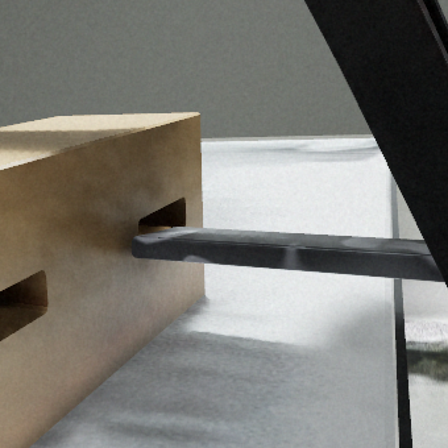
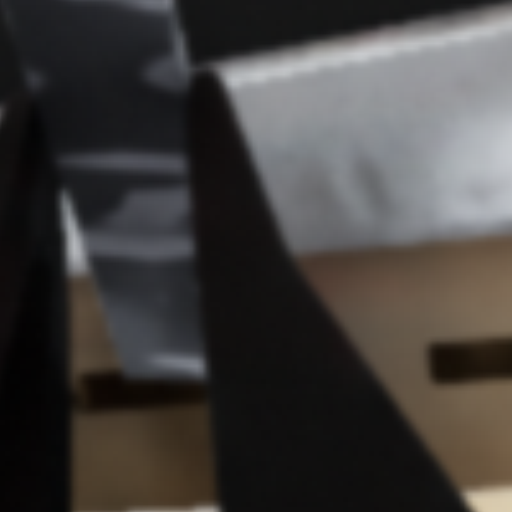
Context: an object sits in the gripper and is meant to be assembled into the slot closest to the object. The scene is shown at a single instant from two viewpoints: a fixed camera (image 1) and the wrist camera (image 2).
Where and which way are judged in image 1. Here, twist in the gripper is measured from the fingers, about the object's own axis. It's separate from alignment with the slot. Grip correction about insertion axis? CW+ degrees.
-9.0°
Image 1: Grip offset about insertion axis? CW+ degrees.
+9.0°
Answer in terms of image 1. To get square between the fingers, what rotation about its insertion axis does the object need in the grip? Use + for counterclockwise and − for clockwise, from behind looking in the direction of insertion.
9.0°
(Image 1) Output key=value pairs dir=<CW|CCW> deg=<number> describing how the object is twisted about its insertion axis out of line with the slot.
dir=CW deg=8.2
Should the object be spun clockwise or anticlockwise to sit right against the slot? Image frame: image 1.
anticlockwise
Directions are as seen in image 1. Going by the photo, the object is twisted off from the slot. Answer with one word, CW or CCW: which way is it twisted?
CW
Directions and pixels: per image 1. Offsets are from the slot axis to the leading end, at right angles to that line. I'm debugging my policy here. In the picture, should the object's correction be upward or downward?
Upward
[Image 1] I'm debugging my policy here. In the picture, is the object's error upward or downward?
Downward
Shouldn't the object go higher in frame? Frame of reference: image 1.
Yes
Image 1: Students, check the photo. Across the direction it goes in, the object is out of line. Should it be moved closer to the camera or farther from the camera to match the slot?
Farther
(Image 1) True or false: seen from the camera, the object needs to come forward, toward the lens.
False
